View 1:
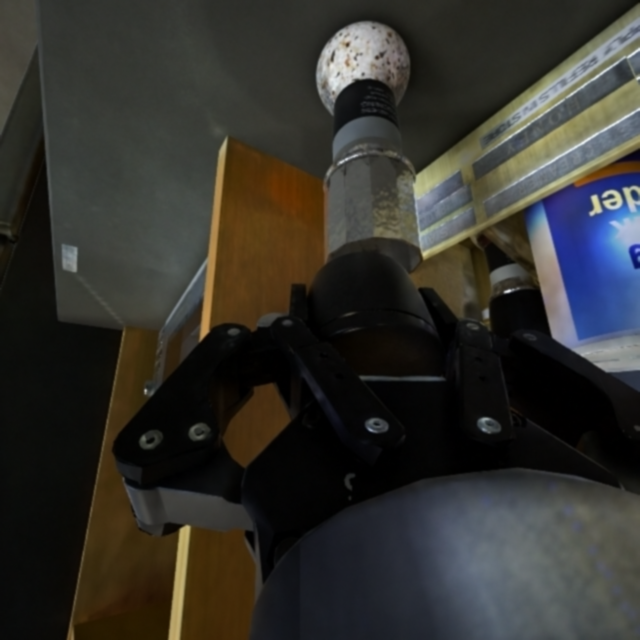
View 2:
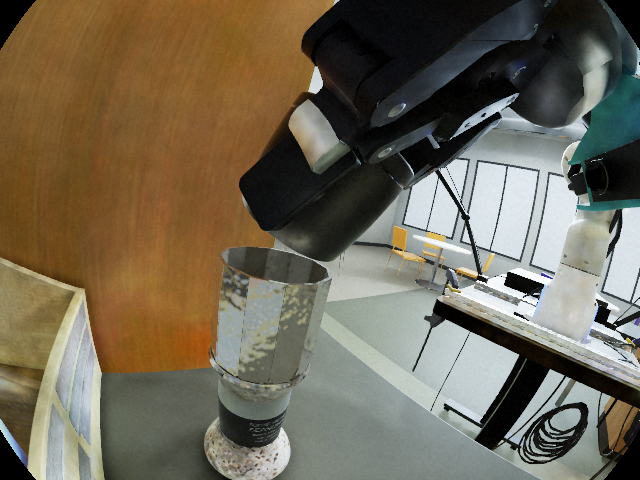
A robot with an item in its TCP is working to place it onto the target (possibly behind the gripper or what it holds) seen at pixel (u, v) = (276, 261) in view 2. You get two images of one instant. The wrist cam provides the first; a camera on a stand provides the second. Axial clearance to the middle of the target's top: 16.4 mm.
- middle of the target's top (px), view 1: (373,263)
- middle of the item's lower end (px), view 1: (359,293)
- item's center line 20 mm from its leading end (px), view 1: (363,322)
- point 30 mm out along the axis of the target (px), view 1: (377,318)
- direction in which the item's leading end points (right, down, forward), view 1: [-0.03, -0.71, 0.70]
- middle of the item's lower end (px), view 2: (290,223)
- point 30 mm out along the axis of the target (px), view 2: (289,193)
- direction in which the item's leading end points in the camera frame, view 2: [-0.58, 0.76, 0.29]
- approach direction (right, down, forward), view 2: [-0.21, 0.96, 0.17]
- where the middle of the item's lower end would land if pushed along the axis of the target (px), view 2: (283,258)
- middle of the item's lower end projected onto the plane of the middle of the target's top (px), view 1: (357,264)

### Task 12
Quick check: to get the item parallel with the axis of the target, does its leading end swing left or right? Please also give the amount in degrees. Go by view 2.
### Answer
22° right

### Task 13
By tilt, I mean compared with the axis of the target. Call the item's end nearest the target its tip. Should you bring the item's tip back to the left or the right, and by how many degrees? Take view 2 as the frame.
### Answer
The right, 22°

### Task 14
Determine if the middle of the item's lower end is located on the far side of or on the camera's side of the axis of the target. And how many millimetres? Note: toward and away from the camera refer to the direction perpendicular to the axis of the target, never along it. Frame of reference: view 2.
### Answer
7.6 mm to the far side

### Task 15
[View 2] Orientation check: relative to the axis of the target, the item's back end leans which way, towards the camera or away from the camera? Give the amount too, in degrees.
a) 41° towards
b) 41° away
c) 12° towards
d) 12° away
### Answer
c

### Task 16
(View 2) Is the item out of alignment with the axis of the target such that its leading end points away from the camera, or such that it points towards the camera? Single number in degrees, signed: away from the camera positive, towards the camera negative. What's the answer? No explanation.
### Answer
12

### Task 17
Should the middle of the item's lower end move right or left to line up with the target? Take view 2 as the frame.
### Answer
left

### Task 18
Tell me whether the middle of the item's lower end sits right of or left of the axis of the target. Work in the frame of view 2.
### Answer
right
